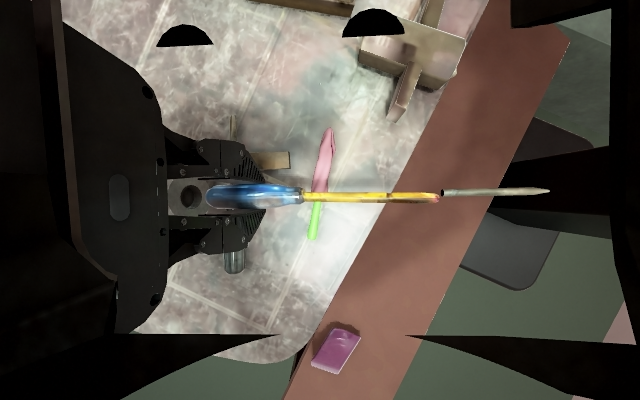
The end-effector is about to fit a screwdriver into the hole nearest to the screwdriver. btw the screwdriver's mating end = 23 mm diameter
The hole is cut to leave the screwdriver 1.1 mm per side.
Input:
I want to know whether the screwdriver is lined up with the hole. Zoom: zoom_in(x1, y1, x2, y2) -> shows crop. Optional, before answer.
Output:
zoom_in(140, 150, 290, 300)
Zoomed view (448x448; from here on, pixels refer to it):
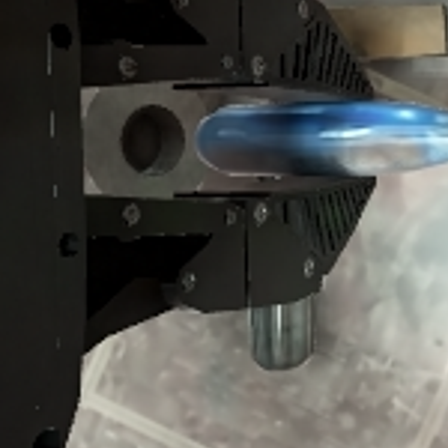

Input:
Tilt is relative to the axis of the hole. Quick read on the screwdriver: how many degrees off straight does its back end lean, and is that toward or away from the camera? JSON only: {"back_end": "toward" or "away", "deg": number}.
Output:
{"back_end": "away", "deg": 9.1}

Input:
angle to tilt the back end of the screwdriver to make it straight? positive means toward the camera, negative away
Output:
+9.1°

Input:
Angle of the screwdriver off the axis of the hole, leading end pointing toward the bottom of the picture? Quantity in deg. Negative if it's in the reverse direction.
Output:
0.6

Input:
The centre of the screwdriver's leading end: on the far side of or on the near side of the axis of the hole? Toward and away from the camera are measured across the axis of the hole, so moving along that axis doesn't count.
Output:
Near side

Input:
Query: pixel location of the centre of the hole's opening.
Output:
[154, 140]

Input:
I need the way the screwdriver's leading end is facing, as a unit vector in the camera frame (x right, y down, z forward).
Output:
[-0.99, 0.01, 0.13]

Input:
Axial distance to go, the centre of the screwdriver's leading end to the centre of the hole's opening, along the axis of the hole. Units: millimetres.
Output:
26.0 mm

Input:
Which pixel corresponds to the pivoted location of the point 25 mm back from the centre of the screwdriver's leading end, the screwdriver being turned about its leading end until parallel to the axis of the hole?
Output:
[269, 141]

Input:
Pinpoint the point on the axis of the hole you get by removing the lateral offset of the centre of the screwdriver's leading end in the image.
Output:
[214, 140]

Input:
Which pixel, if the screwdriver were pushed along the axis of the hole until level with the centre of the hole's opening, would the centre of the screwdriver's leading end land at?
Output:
[147, 140]
